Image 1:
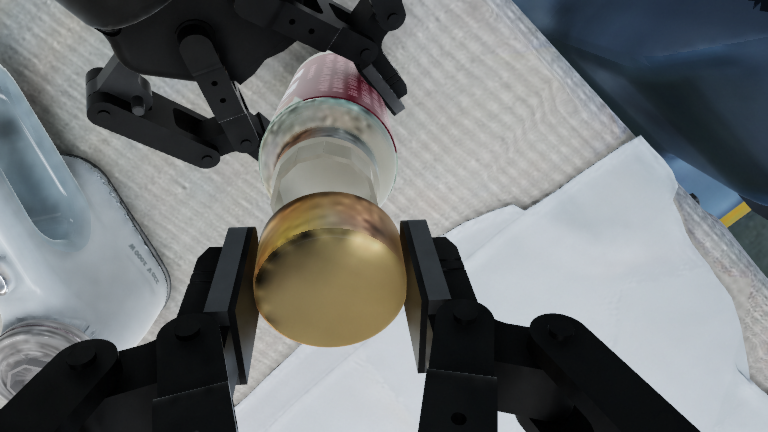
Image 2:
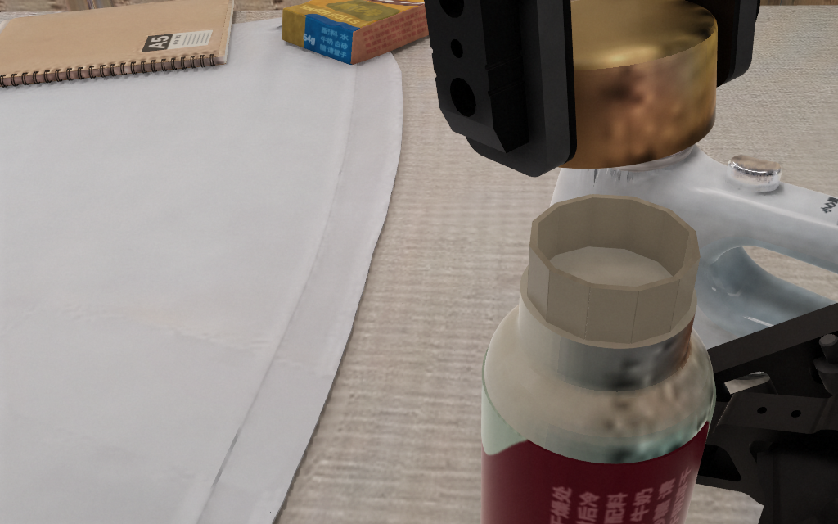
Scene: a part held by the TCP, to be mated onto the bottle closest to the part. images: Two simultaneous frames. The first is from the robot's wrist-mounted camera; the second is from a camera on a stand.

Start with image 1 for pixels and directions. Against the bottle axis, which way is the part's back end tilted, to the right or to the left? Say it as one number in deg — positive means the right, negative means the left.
2

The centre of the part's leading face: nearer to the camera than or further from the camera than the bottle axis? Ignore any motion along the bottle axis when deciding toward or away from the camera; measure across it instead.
Further

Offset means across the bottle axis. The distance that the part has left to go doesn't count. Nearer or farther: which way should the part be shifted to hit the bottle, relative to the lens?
Nearer

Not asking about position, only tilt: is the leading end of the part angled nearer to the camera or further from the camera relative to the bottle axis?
Nearer

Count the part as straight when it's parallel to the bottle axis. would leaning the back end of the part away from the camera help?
no

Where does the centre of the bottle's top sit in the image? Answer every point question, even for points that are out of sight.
(324, 204)

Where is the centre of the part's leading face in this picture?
(330, 252)

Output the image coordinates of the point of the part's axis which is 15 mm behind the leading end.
(331, 285)

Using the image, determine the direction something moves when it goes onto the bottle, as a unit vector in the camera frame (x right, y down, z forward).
[-0.06, -0.41, 0.91]

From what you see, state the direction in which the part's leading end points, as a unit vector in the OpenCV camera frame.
[-0.08, -0.53, 0.84]

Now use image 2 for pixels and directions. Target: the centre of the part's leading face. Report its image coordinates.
(601, 122)

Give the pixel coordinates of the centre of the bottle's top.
(613, 238)

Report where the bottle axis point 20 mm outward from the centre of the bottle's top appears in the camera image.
(623, 153)

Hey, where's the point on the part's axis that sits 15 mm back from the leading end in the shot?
(598, 44)

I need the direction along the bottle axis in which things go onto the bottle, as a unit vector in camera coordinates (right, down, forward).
[0.05, 0.80, 0.60]

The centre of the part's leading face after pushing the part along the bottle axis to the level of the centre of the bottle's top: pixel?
(591, 235)

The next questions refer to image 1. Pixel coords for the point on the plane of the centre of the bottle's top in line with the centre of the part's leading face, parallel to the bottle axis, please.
(332, 214)
